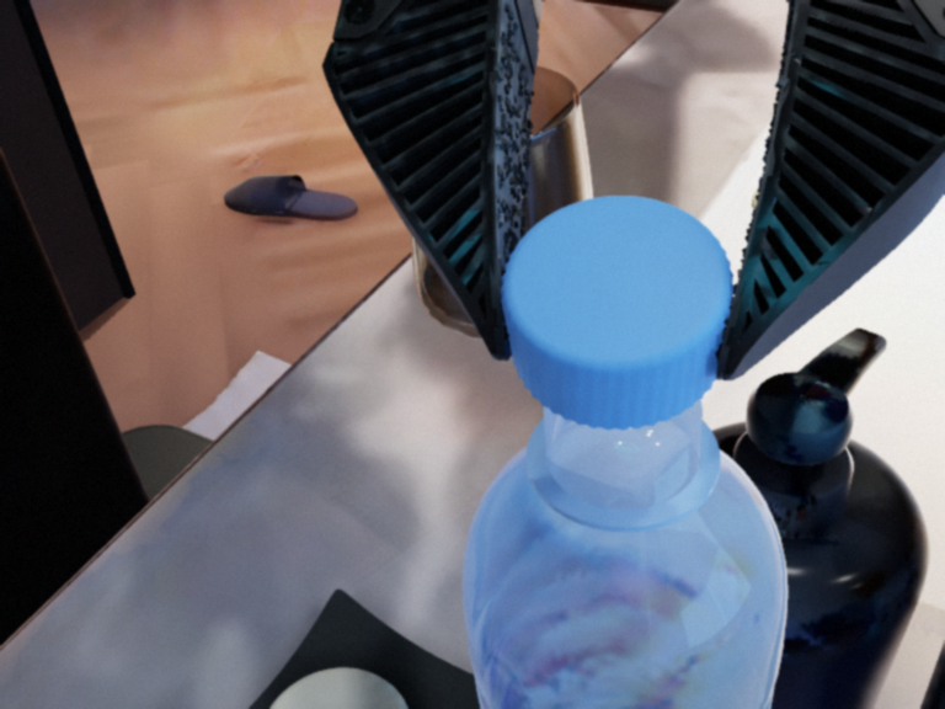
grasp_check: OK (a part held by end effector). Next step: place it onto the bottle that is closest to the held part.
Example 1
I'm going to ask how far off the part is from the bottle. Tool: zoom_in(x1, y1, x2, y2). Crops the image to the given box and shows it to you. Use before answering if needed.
zoom_in(360, 200, 860, 700)
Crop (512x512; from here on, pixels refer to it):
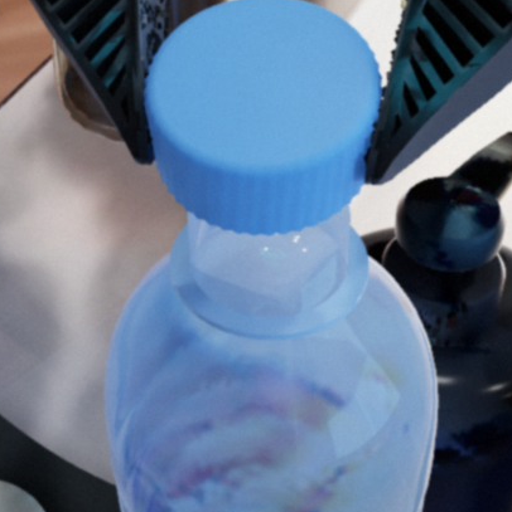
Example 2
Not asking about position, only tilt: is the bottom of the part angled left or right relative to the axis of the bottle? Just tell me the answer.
Right
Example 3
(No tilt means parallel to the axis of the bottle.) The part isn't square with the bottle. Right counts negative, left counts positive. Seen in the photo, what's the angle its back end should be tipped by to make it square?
-2°
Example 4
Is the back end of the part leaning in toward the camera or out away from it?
toward
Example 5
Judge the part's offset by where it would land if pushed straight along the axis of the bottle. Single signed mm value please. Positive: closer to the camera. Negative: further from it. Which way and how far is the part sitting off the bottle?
8.8
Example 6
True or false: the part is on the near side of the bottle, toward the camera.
True
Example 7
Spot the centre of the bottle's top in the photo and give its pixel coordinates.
(268, 213)
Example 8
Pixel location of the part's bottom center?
(263, 141)
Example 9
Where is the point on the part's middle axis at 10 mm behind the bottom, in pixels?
(261, 96)
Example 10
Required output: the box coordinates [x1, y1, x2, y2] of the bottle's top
[187, 160, 351, 271]
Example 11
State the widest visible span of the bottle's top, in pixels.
164 px
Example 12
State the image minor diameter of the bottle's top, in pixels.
110 px
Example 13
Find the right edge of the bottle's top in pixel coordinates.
(351, 213)
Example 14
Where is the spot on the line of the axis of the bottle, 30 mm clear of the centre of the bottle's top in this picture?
(268, 54)
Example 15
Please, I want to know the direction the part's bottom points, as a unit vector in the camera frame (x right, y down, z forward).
[0.14, 0.58, 0.80]
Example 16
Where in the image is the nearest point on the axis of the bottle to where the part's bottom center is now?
(268, 103)
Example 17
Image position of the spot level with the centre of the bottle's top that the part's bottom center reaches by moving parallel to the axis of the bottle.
(263, 252)
